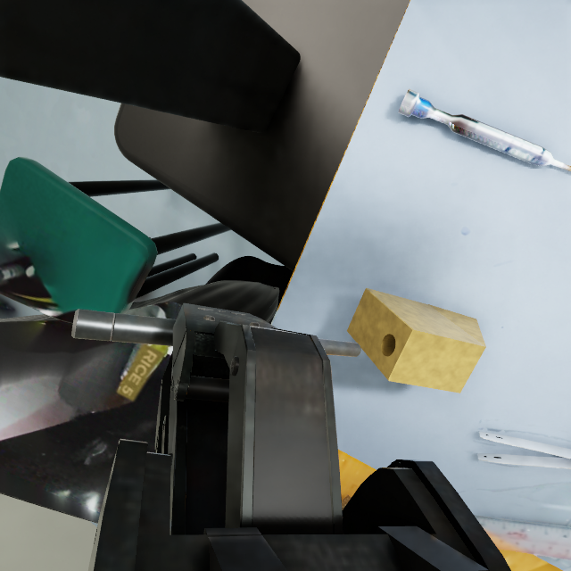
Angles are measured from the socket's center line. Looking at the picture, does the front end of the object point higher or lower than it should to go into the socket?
higher
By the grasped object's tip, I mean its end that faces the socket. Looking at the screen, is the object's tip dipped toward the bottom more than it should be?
No
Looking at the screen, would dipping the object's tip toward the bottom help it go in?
Yes
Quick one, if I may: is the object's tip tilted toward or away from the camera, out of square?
Away
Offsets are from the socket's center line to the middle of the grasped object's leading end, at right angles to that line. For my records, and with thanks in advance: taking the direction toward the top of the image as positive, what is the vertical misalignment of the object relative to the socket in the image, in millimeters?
-5.1 mm
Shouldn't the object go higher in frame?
Yes
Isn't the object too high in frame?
No
